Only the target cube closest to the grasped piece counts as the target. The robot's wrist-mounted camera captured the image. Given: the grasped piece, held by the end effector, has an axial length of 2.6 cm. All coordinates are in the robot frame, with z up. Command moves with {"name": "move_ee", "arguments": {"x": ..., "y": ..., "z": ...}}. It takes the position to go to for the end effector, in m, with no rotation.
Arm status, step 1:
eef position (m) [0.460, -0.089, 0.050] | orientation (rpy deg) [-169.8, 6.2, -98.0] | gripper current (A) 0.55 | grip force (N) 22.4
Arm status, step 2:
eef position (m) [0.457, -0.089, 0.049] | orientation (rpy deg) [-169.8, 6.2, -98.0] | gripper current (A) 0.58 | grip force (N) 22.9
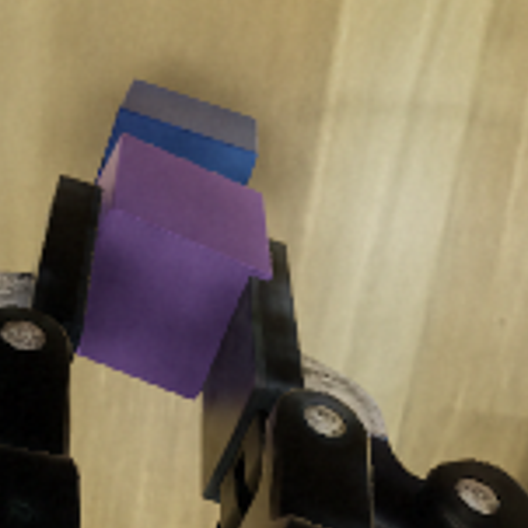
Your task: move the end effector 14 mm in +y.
{"name": "move_ee", "arguments": {"x": 0.457, "y": -0.075, "z": 0.049}}

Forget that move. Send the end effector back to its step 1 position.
{"name": "move_ee", "arguments": {"x": 0.460, "y": -0.089, "z": 0.050}}
